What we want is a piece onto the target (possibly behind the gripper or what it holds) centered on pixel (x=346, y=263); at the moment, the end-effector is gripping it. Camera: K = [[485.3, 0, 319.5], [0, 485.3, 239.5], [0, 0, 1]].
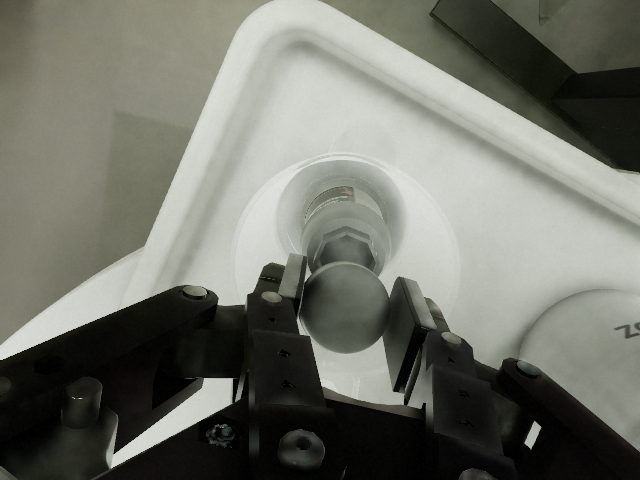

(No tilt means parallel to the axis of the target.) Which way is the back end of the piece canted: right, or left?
It's canted right.
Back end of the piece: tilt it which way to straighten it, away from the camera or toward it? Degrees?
Away from the camera, 20°
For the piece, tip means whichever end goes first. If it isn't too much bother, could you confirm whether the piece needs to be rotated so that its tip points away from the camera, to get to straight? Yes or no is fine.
No
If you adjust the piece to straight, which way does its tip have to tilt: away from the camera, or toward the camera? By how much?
Toward the camera, 20 degrees
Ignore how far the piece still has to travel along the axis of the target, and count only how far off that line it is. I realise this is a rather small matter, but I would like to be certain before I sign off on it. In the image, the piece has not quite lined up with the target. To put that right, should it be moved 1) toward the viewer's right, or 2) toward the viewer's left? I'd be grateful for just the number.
1
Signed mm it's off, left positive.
1.9 mm
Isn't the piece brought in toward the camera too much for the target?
No
